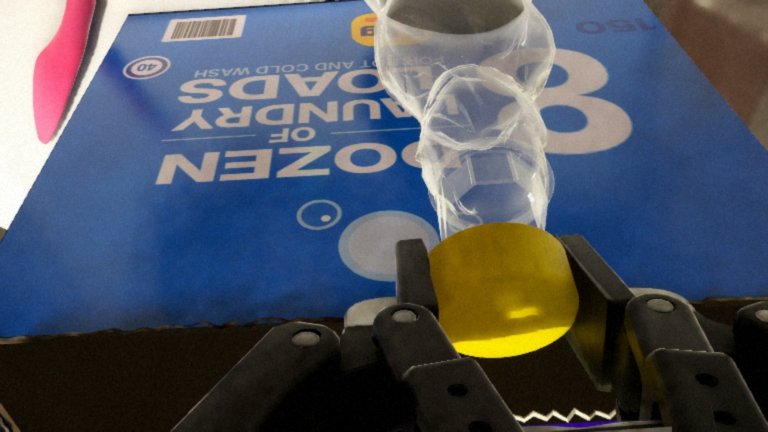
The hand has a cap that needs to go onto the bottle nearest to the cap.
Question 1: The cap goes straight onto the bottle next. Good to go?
Not yet. Swing the cap's tail end 7.0° to the near side, pivoting on its leading end. Shift the cap 0.3 cm right and 0.4 cm to the far side. Then push it straight on.
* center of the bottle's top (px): [493, 221]
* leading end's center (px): [493, 268]
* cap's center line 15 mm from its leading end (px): [504, 320]
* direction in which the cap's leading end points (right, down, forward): [-0.06, -0.74, 0.67]
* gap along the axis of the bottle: 2.1 cm
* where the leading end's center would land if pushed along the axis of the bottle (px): [481, 213]
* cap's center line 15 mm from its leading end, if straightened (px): [502, 315]
